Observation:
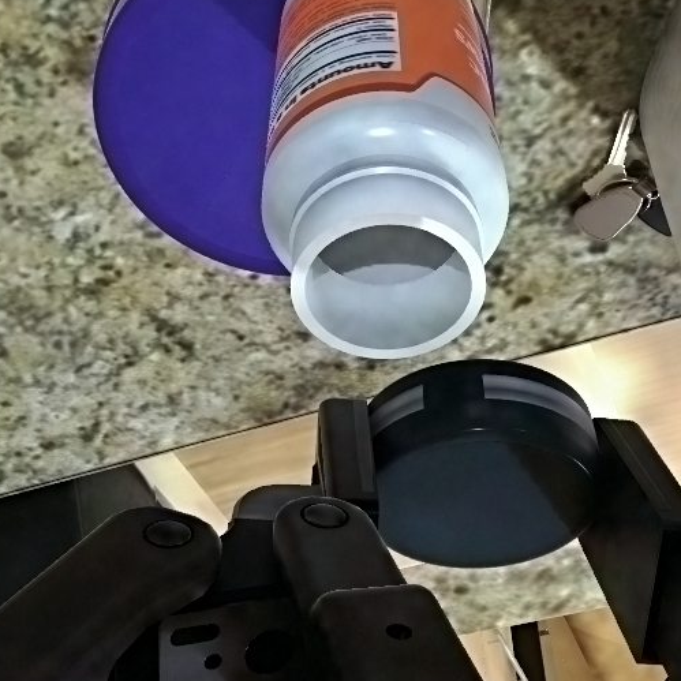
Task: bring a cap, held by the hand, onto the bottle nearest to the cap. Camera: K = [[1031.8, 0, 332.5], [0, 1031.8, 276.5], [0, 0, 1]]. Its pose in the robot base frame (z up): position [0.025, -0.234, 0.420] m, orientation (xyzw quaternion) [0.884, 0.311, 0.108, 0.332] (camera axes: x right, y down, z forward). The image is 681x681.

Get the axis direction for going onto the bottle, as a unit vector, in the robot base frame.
[0.00, 0.00, -1.00]

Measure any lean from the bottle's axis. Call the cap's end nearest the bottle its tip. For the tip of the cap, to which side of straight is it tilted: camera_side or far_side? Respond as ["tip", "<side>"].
["tip", "camera_side"]

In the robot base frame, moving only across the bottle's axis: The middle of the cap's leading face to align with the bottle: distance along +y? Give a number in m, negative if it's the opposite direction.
-0.005

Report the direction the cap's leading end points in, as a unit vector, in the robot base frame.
[-0.03, 0.04, -1.00]

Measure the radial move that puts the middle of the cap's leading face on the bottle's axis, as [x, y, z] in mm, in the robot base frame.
[-13.0, -5.1, 0.0]

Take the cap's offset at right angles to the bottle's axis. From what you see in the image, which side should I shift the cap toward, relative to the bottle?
The left

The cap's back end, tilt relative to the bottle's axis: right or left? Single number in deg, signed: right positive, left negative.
-0.4

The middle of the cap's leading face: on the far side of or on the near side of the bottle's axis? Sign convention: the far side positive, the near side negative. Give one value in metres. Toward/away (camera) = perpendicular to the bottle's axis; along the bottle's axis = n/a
0.006

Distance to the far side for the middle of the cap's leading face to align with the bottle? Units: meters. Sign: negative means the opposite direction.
-0.006

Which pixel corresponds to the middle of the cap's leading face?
(472, 435)

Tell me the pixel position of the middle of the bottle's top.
(388, 290)

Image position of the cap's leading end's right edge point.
(592, 429)

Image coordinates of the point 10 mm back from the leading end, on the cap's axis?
(477, 486)

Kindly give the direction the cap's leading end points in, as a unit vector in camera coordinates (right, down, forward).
[0.02, -0.69, 0.72]

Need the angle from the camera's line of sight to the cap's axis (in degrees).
52.8°

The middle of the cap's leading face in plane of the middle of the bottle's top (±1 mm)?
No

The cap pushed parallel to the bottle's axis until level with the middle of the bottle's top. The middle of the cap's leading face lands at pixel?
(458, 307)

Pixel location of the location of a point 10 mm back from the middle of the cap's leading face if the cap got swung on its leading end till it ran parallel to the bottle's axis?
(478, 484)

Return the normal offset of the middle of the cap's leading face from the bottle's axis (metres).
0.014 m
